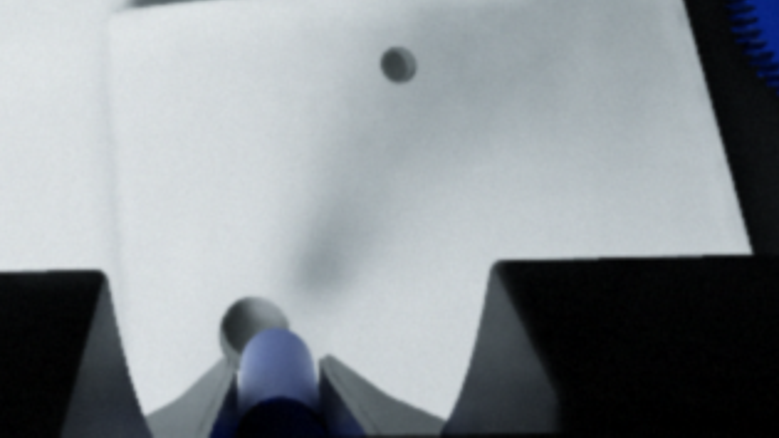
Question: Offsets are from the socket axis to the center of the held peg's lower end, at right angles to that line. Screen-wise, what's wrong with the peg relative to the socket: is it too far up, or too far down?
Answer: It's too far down on the screen.

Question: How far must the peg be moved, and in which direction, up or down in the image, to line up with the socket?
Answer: 1.9 mm up

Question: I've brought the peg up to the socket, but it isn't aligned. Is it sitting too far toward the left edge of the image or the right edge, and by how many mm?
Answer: The right edge, 4.9 mm

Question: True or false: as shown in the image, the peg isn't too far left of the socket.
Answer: True

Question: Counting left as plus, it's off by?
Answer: -4.9 mm
